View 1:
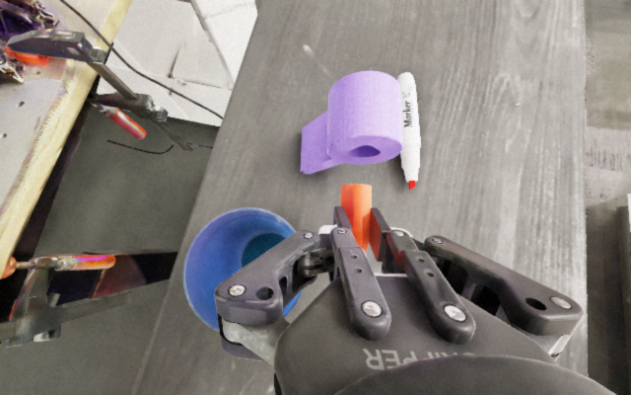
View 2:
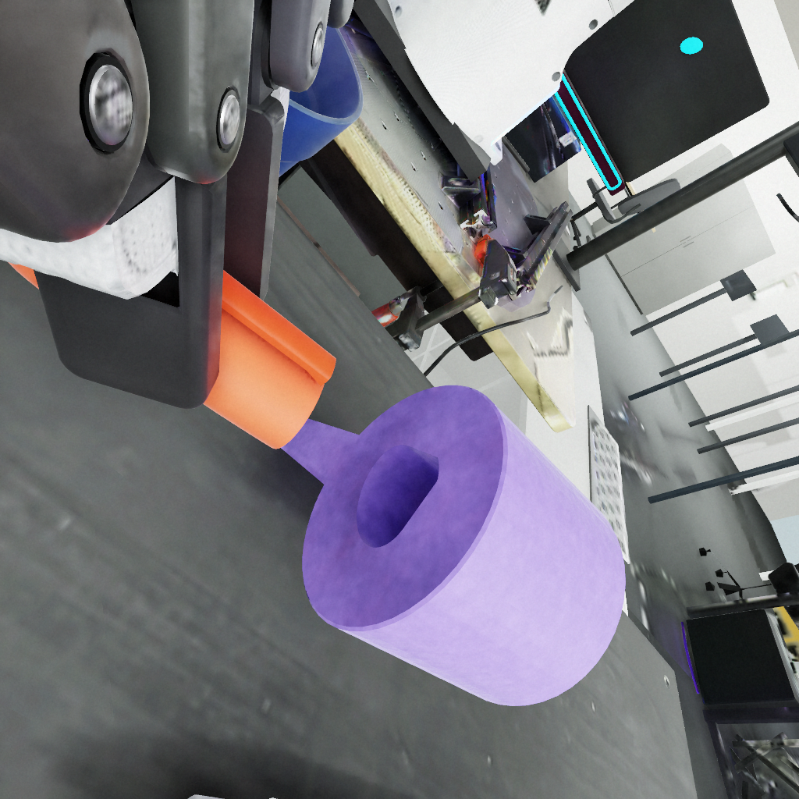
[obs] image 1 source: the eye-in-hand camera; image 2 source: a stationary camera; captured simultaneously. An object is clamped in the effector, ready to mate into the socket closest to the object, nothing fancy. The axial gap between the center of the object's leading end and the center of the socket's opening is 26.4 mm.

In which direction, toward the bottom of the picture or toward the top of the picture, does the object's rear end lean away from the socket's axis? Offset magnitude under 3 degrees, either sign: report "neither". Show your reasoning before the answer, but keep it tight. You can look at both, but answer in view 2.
Leading end at [301, 400]
10 mm back along its center line: [259, 370]
If it were straight, that would be at [260, 368]
The difference has a component of 1.9 px toward the bottom of the picture
At about 5.47 px/mm, that's 1.9 / 5.47 = 0.3 mm
Its rear end leans asin(0.3 / 10) = 2° that way, so its leading end points toward the top of the picture
=> neither

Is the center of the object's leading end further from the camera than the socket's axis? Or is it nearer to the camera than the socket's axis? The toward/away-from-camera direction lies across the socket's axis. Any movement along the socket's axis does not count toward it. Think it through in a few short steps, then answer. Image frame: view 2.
View 2: leading end at [301, 400], socket at [391, 490]
View 1: leading end at [356, 185], socket at [363, 152]
Let g be the gap along the axis, d the offset away from view 2's camera, and s the offset downward in view 2
s ≈ -3.7 mm
In view 2 it looks 24.2 mm out along the axis: 0.82 g + 0.57 d + 0.01 s = 24.2
In view 1 it looks -5.8 mm across the axis (right is positive): -0.82 d + 0.57 s = -5.8
Solving: g = 26.4 mm, d = 4.5 mm
=> Further

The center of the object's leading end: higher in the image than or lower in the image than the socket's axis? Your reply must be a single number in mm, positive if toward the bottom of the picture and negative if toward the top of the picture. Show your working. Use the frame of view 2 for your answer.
Leading end at [301, 400], socket at [391, 490]
Gap along the axis ≈ 26.4 mm
Pushed straight in, it lands at [392, 469]
Its miss has a component of 17.5 px toward the top of the picture
Scale that way ≈ 4.69 px/mm
Offset = 17.5 / 4.69 = 3.7 mm
=> -3.7

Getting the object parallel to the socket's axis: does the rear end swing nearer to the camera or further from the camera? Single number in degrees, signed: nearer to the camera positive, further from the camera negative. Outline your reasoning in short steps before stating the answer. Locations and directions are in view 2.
If it were straight, the object would be seen about 70° from end-on
It's seen about 72° from end-on
Its rear end leans 72 - 70 = 2° further from the camera, so its leading end points nearer to the camera
=> 2

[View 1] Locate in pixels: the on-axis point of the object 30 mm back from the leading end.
[355, 226]

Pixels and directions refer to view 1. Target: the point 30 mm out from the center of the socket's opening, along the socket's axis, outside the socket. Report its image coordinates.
[364, 190]

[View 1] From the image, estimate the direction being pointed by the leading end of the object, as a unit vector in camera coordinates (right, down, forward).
[0.04, -0.99, 0.14]

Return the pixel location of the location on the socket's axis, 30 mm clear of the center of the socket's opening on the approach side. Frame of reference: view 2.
[280, 409]

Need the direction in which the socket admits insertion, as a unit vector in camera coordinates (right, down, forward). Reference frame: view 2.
[0.66, 0.58, 0.48]

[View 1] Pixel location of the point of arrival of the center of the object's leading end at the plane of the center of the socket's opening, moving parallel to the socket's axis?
[356, 152]
